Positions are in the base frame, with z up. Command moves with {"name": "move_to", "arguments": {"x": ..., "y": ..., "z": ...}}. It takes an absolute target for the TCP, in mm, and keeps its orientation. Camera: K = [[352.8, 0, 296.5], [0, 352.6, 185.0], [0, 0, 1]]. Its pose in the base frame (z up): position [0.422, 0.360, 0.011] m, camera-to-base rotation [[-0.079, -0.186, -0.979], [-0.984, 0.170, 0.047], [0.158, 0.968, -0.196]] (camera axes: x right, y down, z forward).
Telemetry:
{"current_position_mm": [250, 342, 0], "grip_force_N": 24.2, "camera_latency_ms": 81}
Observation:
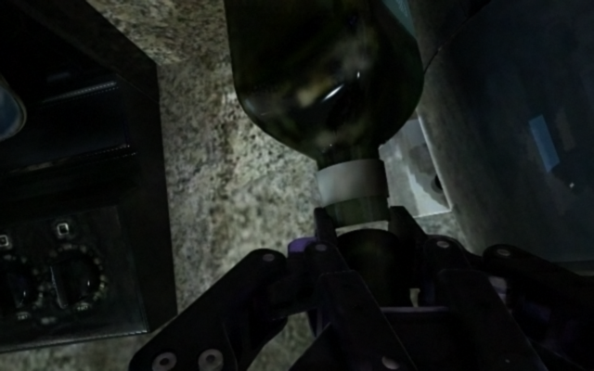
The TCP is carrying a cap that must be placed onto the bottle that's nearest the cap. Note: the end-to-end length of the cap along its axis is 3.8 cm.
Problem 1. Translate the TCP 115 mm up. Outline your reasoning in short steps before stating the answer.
Now at [250, 342, 0]
Move by [0, 0, 115]
x: 250 + 0 = 250
y: 342 + 0 = 342
z: 0 + 115 = 115
So: {"name": "move_to", "arguments": {"x": 250, "y": 342, "z": 115}}
